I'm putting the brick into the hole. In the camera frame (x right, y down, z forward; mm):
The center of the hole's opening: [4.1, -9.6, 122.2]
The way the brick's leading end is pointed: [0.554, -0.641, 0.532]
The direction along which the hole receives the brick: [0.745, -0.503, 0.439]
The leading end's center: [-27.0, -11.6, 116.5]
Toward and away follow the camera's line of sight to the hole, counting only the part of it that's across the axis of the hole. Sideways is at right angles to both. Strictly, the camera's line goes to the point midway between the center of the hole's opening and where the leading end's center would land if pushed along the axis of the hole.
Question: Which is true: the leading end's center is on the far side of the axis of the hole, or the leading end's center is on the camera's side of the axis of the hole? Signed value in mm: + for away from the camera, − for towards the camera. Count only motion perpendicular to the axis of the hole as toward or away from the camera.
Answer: 8.3
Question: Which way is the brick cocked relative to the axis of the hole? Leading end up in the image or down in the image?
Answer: Up
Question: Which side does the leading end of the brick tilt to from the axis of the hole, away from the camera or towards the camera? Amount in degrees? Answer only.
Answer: Away, 9°
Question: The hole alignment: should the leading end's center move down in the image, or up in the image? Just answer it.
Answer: Down
